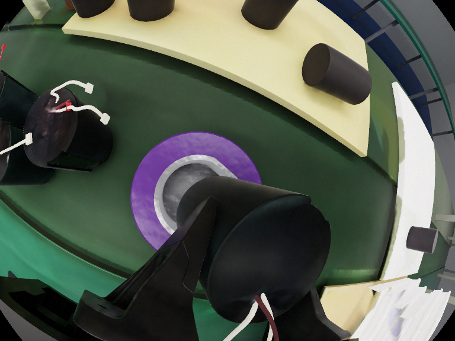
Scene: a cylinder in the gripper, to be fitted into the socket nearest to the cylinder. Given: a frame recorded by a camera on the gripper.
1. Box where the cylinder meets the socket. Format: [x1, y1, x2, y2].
[110, 60, 380, 330]
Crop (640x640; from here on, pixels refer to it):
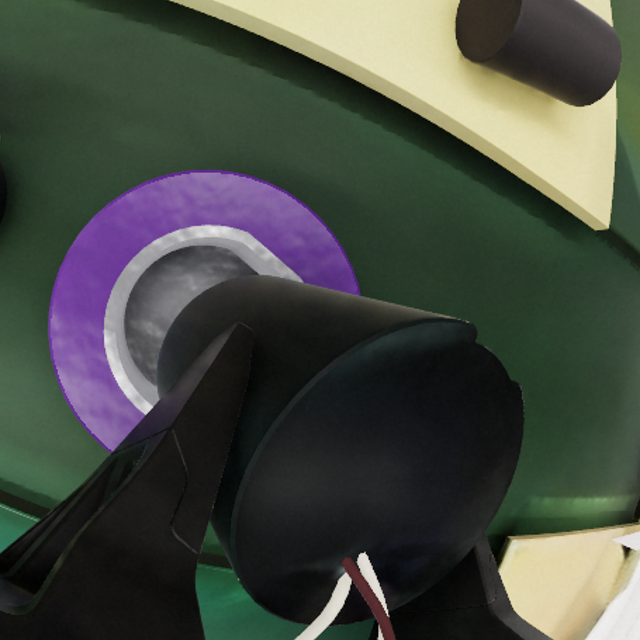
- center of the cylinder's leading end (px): [252, 370]
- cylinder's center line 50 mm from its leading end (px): [307, 416]
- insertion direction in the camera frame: [-0.26, 0.05, 0.97]
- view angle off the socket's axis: 9 deg
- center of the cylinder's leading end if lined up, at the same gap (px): [214, 336]
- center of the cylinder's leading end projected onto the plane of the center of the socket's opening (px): [247, 365]
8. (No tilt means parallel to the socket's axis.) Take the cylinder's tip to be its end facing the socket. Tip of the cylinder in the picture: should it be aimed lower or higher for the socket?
lower
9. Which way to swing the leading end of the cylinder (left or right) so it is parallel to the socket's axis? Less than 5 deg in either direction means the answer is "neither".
right
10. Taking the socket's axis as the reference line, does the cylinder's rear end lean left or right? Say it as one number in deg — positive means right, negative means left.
+7
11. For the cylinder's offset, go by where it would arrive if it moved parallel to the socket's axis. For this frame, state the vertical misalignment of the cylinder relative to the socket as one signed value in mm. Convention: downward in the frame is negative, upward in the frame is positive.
-14.0 mm
